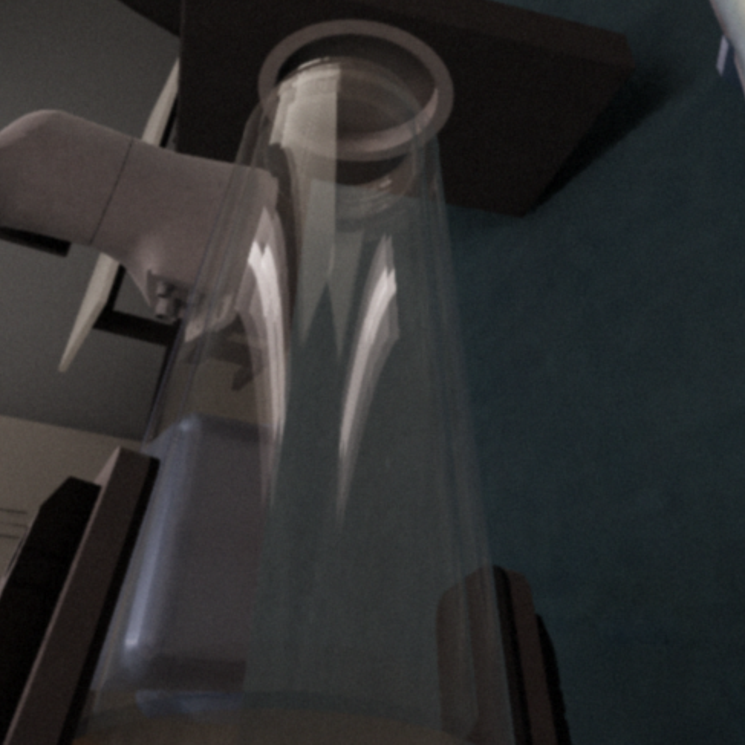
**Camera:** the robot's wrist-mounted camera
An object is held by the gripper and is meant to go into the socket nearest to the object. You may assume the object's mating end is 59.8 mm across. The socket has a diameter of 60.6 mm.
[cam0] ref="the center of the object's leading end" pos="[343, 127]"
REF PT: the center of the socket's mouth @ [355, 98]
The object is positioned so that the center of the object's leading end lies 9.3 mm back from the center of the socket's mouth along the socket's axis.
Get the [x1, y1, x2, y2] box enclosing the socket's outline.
[274, 33, 437, 151]
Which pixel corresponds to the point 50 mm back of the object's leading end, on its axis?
[336, 210]
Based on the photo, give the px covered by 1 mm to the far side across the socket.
1.9
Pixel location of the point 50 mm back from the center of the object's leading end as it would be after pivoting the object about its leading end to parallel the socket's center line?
[333, 240]
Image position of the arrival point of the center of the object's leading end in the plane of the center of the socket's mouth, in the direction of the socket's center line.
[345, 109]
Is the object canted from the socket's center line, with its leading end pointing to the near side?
No
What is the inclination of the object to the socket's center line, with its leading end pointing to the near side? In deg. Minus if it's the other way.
-16
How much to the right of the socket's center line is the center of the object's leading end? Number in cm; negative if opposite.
-0.36
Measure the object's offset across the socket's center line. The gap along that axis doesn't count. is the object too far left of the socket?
yes
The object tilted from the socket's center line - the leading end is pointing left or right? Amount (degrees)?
0°
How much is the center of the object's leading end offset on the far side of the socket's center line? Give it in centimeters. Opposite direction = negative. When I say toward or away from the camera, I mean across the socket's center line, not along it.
0.62
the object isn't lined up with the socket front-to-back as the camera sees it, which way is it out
back, away from the camera
